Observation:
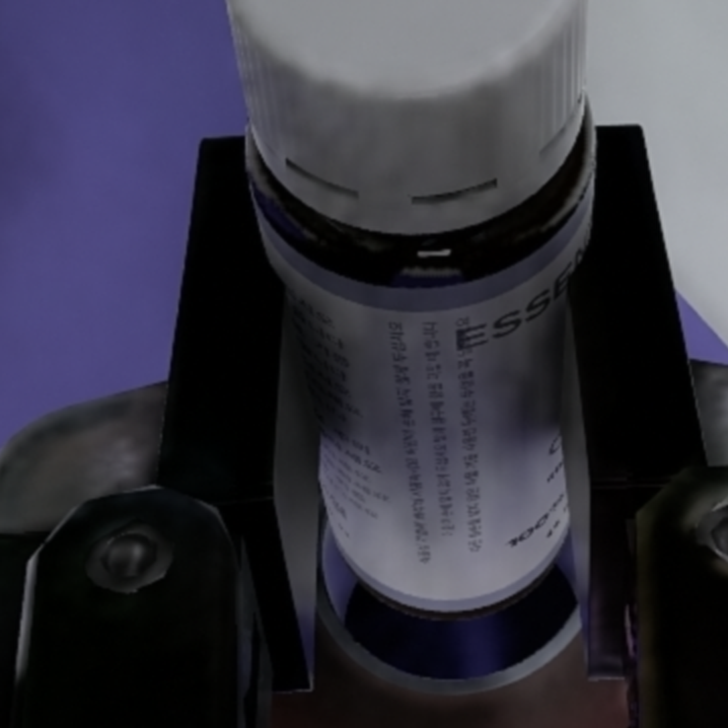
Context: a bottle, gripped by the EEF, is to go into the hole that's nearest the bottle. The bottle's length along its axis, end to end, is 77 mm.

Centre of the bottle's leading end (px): (451, 514)
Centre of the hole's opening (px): (457, 547)
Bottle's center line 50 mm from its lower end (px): (427, 219)
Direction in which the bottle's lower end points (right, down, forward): [0.02, 0.50, 0.87]
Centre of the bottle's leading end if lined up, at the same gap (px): (457, 541)
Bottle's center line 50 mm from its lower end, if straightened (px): (427, 225)
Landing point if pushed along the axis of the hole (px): (452, 520)
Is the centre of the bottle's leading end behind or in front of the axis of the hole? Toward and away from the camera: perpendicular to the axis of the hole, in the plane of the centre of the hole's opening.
Behind
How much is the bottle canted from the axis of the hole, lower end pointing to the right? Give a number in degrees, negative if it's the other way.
0.0
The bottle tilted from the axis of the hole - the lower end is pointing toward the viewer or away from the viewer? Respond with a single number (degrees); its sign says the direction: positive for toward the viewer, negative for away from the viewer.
0.6
